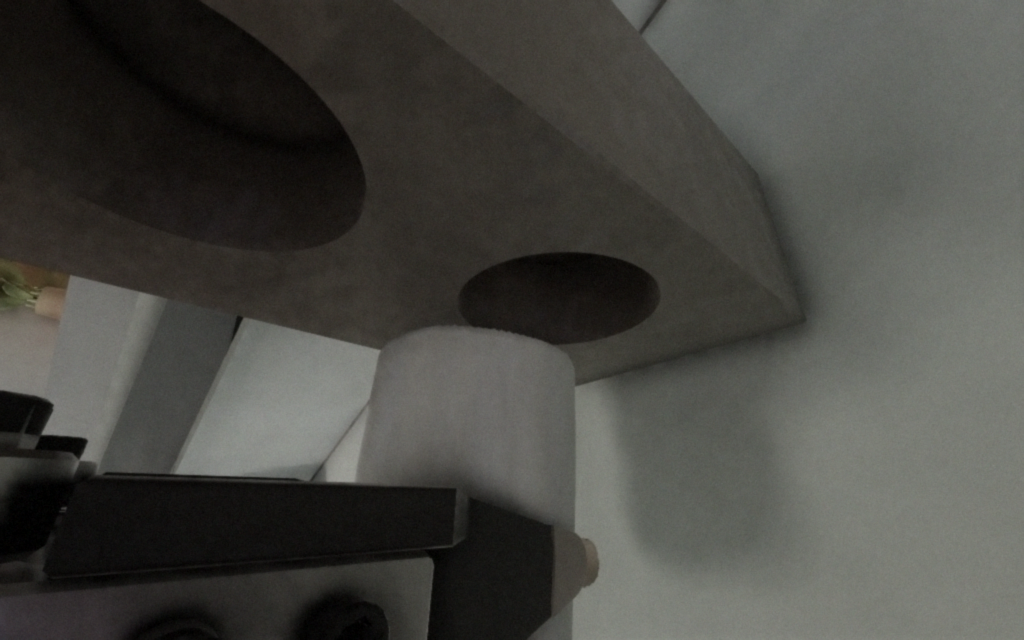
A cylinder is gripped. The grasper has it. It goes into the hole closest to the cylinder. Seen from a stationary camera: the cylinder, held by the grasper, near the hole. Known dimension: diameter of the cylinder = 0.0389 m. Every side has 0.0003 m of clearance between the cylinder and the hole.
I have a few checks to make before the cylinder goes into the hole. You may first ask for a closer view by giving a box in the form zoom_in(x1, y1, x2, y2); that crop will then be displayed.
zoom_in(260, 20, 840, 600)
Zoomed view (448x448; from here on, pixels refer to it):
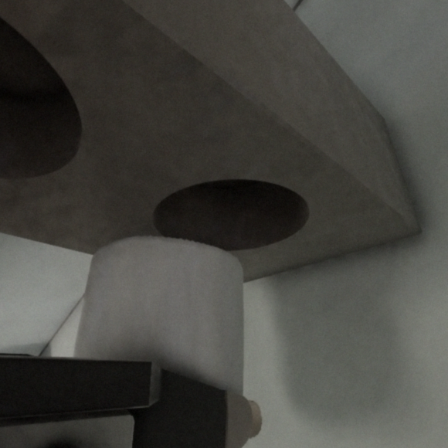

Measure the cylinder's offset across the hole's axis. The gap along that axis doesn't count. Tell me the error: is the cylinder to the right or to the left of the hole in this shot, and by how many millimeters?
To the left, 15.6 millimeters

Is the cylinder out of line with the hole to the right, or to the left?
left

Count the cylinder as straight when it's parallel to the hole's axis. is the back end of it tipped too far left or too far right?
left

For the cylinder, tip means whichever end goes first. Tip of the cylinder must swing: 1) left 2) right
1

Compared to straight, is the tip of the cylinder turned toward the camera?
Yes

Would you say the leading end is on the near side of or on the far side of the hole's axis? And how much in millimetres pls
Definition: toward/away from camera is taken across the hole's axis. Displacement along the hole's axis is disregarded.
far side, 5.5 mm

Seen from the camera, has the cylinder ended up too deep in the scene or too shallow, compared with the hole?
Too deep
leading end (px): (169, 259)
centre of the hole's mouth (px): (229, 222)
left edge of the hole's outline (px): (152, 223)
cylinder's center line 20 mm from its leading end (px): (162, 340)
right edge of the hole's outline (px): (307, 222)
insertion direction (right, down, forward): [0.00, -0.91, 0.42]
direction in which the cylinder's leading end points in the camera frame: [0.06, -0.92, 0.38]
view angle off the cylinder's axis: 73 degrees
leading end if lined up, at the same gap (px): (231, 251)
